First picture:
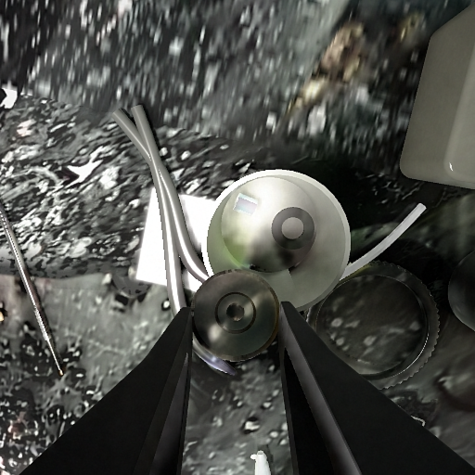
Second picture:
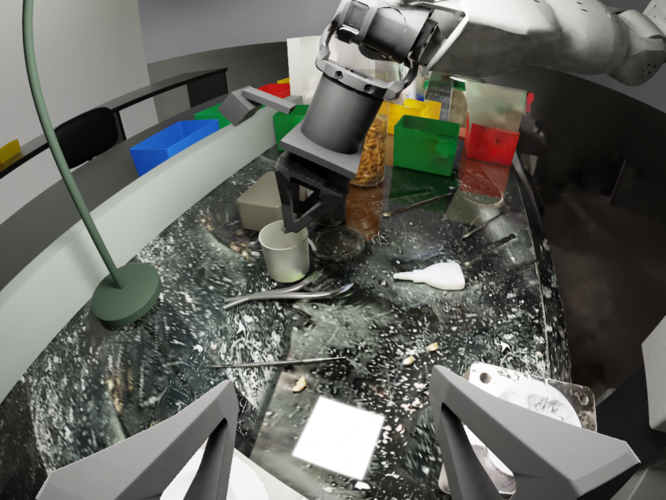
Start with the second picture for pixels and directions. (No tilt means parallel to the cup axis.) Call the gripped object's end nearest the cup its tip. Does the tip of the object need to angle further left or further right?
Further left
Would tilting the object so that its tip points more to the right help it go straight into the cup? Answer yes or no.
no
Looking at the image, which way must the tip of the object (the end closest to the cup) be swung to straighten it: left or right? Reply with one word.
left
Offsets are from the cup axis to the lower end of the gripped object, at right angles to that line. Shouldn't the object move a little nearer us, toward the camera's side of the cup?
No
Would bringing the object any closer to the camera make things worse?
Yes
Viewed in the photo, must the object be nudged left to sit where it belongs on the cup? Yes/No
Yes
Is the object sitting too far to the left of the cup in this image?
No
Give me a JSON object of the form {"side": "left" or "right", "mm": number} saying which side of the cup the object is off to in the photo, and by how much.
{"side": "right", "mm": 14}
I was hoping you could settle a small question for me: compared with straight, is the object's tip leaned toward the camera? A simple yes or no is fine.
Yes
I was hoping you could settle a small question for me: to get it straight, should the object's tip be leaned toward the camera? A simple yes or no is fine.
No
